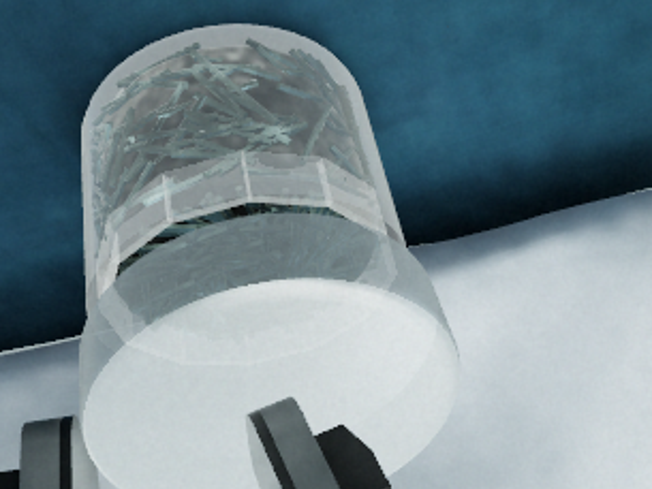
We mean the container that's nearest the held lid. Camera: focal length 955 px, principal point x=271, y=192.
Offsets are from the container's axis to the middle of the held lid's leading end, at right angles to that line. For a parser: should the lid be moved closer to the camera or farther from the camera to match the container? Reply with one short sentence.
It should be moved farther from the camera.
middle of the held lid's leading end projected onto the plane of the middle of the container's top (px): x=252, y=284
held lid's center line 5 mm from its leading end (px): x=268, y=374
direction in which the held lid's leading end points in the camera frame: [-0.16, -0.64, 0.75]
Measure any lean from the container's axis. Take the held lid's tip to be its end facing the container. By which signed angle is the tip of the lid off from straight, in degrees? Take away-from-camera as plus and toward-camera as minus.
+10°
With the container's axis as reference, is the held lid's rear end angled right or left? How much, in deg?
right, 2°
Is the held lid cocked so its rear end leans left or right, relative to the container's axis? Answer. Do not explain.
right
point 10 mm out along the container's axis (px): x=258, y=345
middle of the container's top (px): x=250, y=290
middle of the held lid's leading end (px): x=262, y=348
